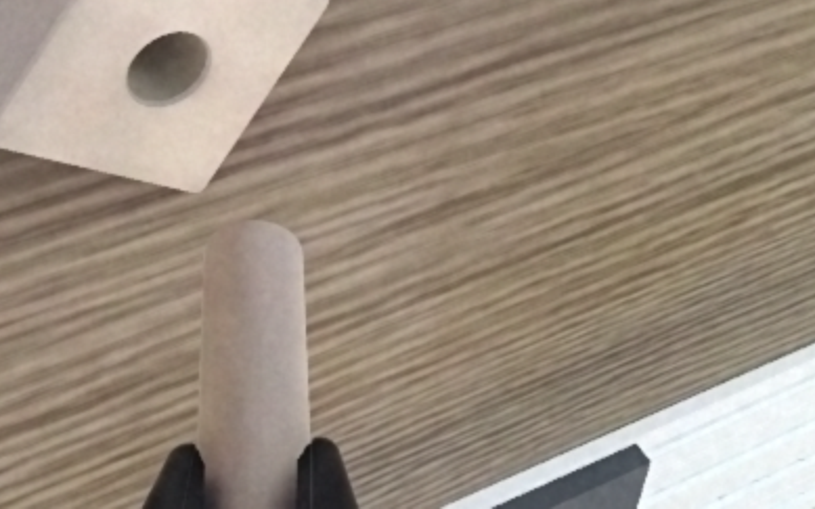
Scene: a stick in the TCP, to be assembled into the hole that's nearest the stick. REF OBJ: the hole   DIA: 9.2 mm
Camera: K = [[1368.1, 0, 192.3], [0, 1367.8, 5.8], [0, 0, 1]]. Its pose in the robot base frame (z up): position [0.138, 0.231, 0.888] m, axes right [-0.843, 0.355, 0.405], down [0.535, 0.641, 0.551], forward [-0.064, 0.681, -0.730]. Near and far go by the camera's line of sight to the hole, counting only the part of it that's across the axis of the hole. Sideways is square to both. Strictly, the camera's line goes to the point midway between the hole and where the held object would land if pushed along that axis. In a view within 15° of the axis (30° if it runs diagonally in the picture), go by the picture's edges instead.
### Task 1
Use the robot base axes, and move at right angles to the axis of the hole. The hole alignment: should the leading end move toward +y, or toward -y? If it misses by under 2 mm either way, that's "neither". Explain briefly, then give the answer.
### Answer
Move to the right ≈ 2.9 mm, along [-1.00, -0.02, 0.00]
Move away from the viewer ≈ 1.1 mm, along [-0.02, 1.00, 0.00]
y: 2.9 × -0.02 + 1.1 × 1.0 = 1.0 mm
=> neither

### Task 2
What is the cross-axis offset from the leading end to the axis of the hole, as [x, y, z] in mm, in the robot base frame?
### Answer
[-2.9, 1.1, 0.0]

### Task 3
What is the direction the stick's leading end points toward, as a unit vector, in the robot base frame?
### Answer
[-0.41, 0.14, -0.90]

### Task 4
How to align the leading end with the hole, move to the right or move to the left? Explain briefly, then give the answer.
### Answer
Leading end at (252, 250), hole at (170, 71)
Gap along the axis ≈ 26.3 mm
Pushed straight in, it lands at (143, 80)
Its miss has a component of 27.5 px to the left
Scale that way ≈ 9.49 px/mm
Offset = 27.5 / 9.49 = 2.9 mm
=> Right

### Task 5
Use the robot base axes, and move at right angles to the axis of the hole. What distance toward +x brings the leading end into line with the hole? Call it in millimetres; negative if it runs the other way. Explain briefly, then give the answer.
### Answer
Move to the right ≈ 2.9 mm, along [-1.00, -0.02, 0.00]
Move away from the viewer ≈ 1.1 mm, along [-0.02, 1.00, 0.00]
x: 2.9 × -1.0 + 1.1 × -0.02 = -2.9 mm
=> -2.9

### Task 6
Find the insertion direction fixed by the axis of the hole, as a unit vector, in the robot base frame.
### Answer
[0.00, 0.00, -1.00]
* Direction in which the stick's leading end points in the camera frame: [0.03, -0.63, 0.78]
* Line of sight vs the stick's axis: 49 degrees
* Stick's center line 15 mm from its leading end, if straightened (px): (331, 373)
